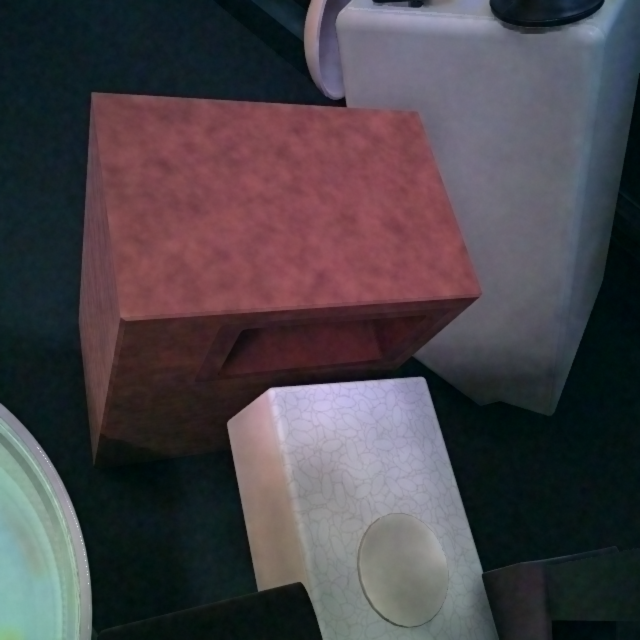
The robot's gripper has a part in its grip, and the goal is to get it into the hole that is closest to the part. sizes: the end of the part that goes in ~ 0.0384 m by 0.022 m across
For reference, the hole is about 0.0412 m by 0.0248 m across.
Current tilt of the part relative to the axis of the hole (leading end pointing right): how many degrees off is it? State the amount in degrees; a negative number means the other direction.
0
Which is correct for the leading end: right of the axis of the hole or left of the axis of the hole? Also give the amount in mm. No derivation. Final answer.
1.4 mm left
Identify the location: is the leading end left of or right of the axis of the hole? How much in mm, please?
1.4 mm left
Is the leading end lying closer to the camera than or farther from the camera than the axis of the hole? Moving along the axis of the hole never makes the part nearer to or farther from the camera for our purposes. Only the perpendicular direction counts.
farther
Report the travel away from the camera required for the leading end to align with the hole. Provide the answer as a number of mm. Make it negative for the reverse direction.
-1.9
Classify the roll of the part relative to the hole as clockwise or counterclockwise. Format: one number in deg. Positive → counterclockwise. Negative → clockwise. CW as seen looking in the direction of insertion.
-10
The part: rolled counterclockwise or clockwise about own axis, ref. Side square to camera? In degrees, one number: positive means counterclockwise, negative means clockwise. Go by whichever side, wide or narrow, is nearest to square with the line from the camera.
-33
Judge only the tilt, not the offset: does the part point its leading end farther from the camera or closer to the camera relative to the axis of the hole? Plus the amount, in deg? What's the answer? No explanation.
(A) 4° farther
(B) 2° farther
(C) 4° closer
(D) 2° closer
D
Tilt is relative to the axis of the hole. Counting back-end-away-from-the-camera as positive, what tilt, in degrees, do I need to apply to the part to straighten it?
-2 degrees
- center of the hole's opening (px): [320, 346]
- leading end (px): [326, 397]
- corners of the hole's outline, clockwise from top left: [242, 329], [428, 314], [381, 358], [216, 376]
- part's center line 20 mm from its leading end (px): [349, 491]
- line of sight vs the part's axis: 77°
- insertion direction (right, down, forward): [-0.23, -0.90, 0.37]
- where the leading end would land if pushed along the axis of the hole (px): [315, 350]
